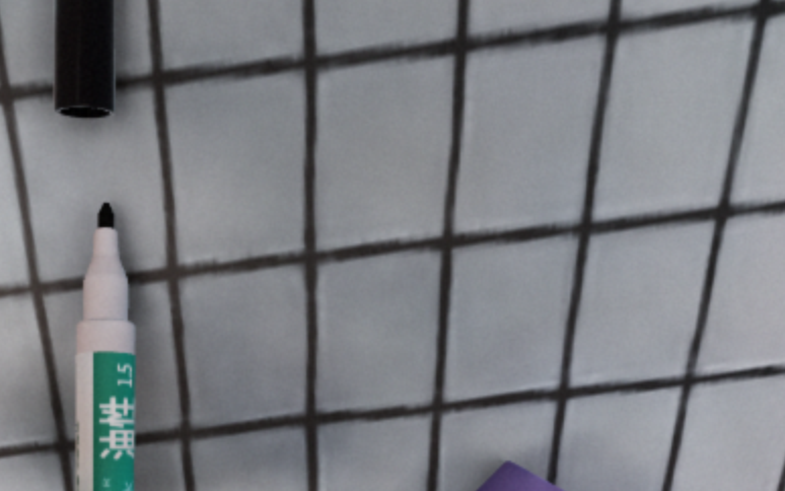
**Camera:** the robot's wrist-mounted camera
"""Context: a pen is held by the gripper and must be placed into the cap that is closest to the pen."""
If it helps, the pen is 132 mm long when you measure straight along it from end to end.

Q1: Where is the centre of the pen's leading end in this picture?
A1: x=106, y=203
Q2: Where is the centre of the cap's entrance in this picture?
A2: x=84, y=112
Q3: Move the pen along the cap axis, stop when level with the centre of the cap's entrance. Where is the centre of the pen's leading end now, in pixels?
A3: x=107, y=114
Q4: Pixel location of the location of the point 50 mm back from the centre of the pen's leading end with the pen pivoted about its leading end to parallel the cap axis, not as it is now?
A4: x=103, y=391
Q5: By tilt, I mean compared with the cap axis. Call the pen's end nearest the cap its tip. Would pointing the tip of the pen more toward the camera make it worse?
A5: No
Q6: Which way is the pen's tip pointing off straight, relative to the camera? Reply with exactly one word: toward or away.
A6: away
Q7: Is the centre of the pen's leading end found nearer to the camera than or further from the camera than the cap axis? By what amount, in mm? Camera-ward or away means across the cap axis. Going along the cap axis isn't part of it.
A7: Can't tell exactly from this view: probably between 3.0 mm nearer and 8.0 mm further. A closer look or another angle would help.
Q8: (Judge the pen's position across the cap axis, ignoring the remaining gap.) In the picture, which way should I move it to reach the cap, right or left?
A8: left
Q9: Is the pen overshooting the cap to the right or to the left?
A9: right
